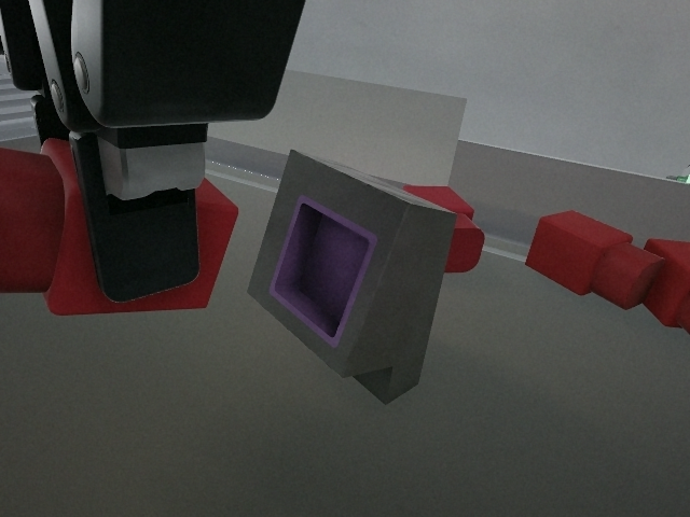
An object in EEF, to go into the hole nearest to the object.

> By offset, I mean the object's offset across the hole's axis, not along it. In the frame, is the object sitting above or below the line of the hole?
Above

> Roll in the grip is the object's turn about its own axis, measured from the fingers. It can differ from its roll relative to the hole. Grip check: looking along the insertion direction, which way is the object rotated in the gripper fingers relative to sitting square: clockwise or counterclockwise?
Clockwise

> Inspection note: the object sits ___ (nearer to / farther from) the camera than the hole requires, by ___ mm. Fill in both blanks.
Farther from, 16.6 mm

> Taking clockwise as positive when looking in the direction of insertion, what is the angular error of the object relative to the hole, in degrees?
5°

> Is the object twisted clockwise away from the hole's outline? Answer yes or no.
Yes
